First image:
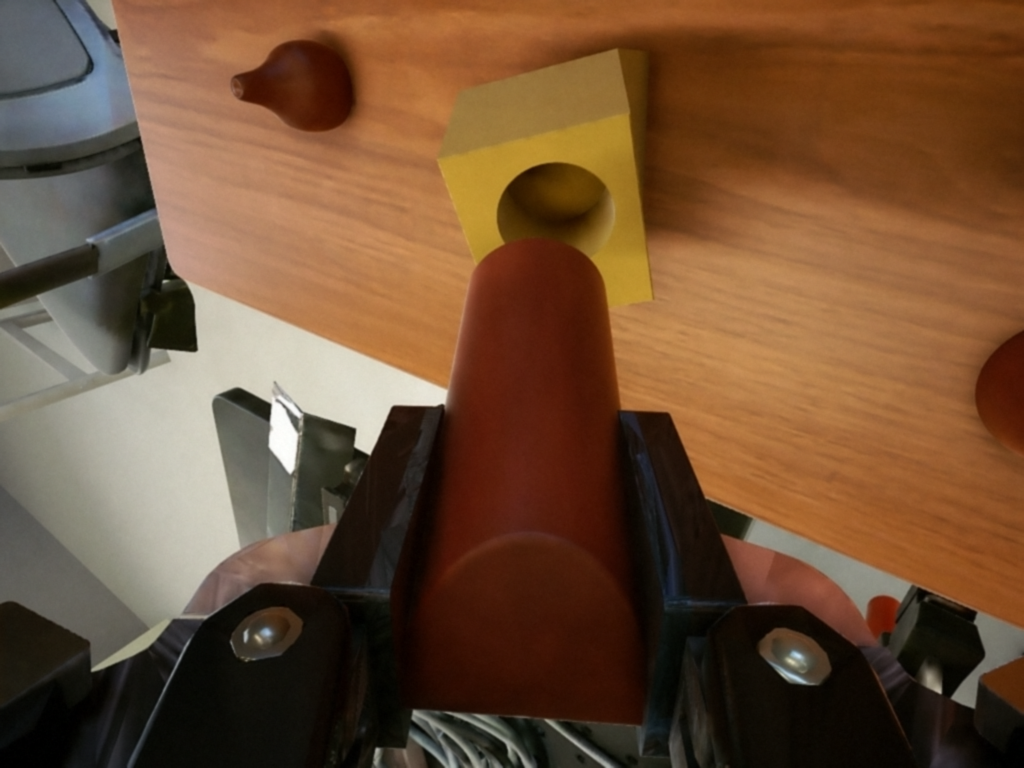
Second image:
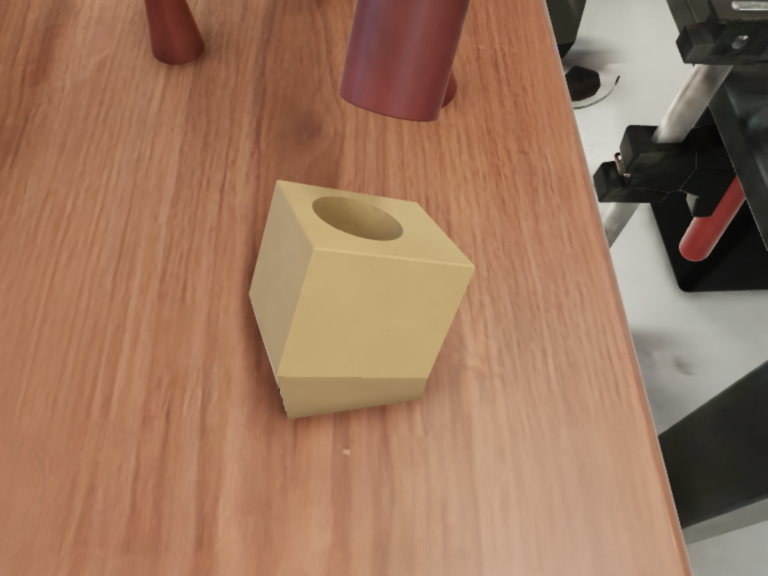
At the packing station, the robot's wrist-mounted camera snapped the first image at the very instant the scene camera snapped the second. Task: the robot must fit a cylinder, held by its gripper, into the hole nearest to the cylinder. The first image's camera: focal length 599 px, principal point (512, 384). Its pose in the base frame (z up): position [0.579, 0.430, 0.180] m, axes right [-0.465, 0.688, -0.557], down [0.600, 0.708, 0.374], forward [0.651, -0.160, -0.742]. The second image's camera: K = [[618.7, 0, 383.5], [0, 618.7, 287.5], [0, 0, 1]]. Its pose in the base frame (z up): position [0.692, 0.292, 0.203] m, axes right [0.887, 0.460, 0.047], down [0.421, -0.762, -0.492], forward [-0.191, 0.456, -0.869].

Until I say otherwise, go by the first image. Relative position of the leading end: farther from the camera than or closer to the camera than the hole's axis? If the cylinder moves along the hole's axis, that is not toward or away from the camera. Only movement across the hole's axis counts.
Closer
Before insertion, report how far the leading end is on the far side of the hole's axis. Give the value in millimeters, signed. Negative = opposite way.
-2.1
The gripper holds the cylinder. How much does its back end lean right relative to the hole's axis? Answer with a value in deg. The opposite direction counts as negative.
+0.7
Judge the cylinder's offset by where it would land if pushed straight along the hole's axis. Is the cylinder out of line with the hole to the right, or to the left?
left
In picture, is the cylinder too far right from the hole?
No
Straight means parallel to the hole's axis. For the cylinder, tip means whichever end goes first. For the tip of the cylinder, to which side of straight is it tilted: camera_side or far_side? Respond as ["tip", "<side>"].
["tip", "far_side"]
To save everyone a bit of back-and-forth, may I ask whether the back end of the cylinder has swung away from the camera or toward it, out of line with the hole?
Toward
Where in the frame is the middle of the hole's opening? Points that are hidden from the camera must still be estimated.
(555, 219)
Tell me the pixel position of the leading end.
(536, 300)
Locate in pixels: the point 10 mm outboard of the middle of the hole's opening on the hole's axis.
(555, 242)
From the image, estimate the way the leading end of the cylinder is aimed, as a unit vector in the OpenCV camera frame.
[0.05, -0.66, 0.75]
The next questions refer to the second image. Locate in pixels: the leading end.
(388, 105)
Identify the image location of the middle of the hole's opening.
(358, 217)
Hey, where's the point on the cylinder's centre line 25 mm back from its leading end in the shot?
(412, 3)
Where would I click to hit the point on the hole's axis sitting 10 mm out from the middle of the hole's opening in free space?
(368, 186)
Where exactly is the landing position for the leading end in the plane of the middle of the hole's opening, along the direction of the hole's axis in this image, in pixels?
(352, 220)
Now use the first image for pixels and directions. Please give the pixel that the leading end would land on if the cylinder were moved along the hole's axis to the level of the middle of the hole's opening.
(540, 210)
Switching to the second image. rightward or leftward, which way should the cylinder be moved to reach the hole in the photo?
rightward
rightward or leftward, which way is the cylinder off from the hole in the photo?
leftward
